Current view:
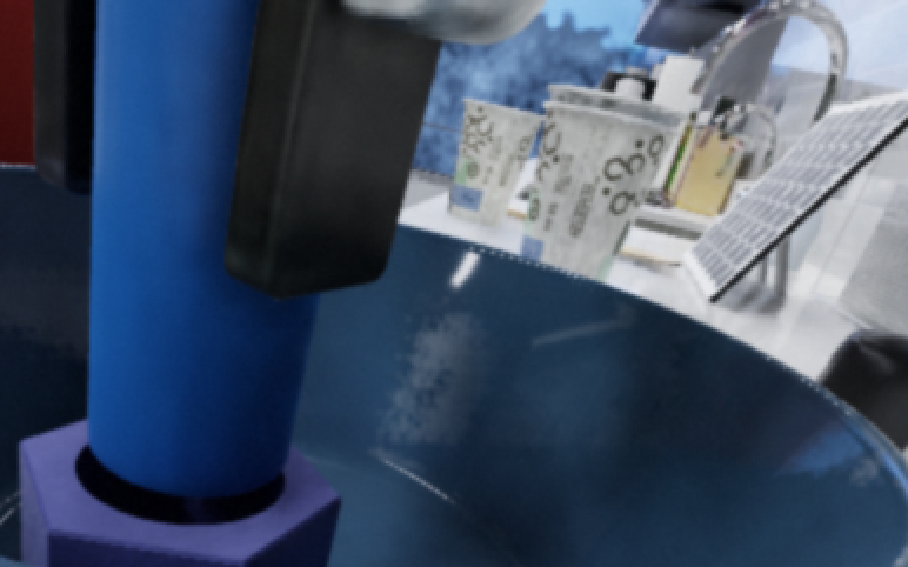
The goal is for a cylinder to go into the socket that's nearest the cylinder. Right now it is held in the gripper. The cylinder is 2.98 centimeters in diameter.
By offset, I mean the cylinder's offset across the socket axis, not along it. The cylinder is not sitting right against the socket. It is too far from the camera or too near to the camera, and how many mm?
Too far from the camera, by 4 mm.
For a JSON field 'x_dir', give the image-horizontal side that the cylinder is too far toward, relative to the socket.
right
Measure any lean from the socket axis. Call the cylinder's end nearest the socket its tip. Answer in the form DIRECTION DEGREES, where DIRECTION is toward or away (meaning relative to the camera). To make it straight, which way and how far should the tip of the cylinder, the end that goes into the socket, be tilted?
toward 5
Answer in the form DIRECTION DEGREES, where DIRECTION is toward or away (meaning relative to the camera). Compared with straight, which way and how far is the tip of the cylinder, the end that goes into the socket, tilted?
away 5
